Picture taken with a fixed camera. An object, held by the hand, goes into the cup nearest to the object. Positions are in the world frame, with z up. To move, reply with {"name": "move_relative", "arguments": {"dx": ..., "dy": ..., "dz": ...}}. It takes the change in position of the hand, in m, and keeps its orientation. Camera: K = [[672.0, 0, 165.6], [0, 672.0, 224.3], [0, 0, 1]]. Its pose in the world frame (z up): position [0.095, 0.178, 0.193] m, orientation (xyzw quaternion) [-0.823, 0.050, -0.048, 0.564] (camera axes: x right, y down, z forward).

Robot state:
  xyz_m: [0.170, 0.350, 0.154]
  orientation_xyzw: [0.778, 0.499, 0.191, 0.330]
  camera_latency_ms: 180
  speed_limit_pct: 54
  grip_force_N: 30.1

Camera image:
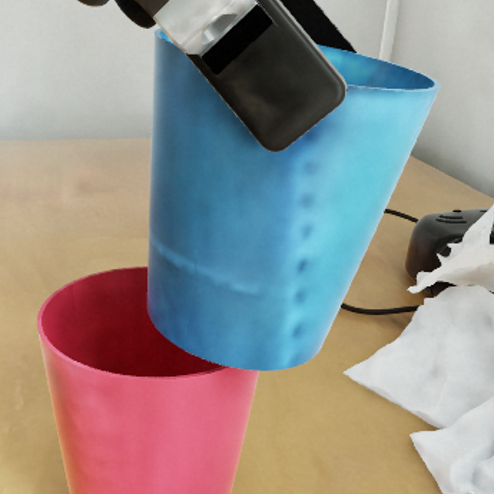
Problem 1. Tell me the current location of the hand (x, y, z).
[0.170, 0.350, 0.154]

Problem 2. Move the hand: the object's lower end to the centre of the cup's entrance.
{"name": "move_relative", "arguments": {"dx": -0.024, "dy": 0.013, "dz": -0.004}}
